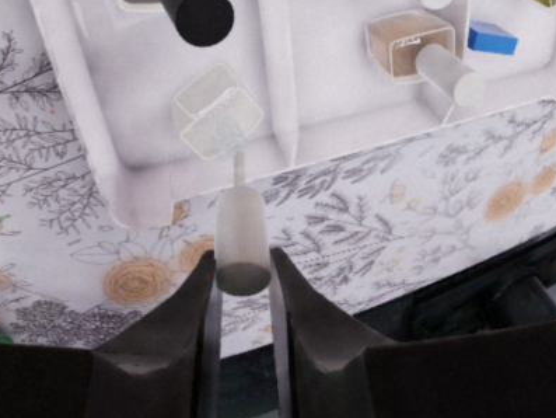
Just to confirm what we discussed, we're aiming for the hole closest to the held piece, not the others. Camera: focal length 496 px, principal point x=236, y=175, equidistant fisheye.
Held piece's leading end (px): x=238, y=152
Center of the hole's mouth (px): x=233, y=149
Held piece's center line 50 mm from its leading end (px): x=241, y=260
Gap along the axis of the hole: 2 mm
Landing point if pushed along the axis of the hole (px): x=237, y=149

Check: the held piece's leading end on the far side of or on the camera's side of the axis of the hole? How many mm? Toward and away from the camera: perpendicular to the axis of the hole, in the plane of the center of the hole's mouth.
Far side, 1 mm

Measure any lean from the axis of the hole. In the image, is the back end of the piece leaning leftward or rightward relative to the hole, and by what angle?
Leftward, 13°

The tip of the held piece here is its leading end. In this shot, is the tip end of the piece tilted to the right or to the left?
It's tilted to the right.

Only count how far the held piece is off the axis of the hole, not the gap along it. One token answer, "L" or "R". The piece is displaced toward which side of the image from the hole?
R
